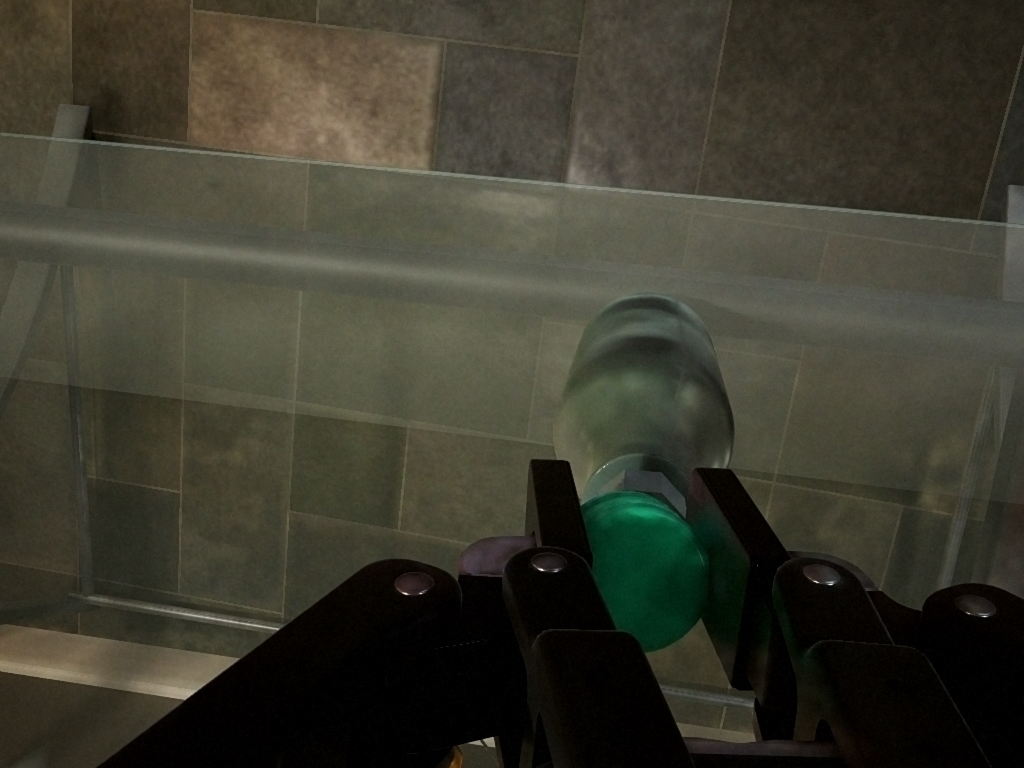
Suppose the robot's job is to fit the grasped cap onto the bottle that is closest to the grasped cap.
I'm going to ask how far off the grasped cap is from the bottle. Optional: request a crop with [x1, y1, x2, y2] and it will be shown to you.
[460, 360, 790, 690]
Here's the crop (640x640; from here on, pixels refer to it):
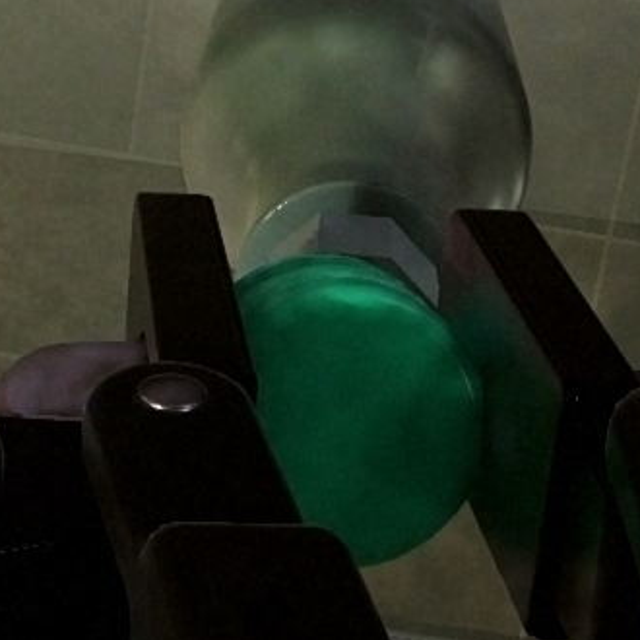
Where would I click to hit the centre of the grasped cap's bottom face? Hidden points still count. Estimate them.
(314,384)
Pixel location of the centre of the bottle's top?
(347,337)
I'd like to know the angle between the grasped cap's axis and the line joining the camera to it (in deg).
19 degrees
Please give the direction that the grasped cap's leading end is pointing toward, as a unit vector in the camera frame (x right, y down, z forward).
[-0.07, -0.08, 0.99]
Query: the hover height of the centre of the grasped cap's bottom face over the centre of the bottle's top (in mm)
21 mm
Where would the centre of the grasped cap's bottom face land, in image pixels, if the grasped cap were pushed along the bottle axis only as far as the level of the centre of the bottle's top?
(321,296)
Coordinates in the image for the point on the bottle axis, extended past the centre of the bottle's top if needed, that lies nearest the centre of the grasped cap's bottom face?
(343,430)
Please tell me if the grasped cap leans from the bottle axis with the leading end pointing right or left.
Left
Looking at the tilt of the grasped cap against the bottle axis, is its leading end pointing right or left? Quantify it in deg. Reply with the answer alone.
Left, 12 degrees
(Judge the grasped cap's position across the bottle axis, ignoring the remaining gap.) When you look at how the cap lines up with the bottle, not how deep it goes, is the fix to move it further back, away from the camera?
Yes
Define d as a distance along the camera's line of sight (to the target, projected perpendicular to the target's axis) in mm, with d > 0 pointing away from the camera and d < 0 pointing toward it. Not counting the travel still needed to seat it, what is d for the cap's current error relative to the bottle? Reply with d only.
-4
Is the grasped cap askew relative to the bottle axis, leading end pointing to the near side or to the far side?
Far side
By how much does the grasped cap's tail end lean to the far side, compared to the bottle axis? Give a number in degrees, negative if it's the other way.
-11
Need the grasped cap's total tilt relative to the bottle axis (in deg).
16 degrees
